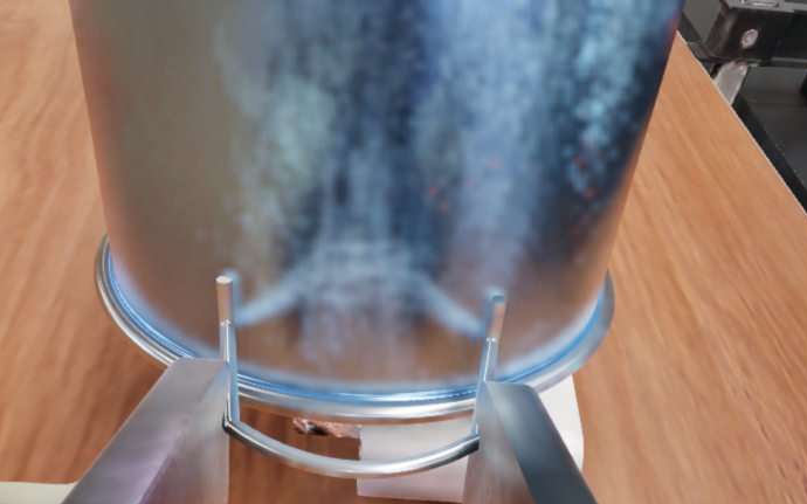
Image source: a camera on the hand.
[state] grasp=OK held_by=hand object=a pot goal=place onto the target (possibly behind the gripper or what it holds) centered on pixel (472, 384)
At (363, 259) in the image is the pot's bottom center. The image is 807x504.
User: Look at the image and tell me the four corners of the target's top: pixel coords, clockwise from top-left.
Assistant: (368, 328), (569, 345), (588, 445), (360, 428)
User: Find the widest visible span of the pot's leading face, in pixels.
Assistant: 515
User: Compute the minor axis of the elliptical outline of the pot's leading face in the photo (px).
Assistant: 267
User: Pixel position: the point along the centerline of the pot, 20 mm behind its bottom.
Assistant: (369, 160)
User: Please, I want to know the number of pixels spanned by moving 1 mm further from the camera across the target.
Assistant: 3.3
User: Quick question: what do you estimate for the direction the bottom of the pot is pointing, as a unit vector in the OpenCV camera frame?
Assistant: [-0.10, 0.79, 0.61]
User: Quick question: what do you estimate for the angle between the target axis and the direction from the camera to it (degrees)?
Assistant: 44
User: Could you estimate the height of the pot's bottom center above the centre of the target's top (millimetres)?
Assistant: 28.8
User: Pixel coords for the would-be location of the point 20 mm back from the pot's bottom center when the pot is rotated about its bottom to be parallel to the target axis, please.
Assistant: (369, 168)
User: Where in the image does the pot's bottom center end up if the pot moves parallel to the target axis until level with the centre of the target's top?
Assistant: (356, 361)
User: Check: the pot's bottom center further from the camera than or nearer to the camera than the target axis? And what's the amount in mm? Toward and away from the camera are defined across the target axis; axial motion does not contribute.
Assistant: 1.6 mm further
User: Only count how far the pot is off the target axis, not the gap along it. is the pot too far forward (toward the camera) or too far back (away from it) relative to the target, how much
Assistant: too far back, 1.6 mm
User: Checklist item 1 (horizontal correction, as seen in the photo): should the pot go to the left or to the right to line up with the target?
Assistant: Right
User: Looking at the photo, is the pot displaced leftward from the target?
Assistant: Yes
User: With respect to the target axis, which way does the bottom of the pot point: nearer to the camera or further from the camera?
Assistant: Nearer
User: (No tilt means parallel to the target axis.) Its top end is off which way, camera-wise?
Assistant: Away from the camera.
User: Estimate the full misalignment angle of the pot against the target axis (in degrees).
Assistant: 9
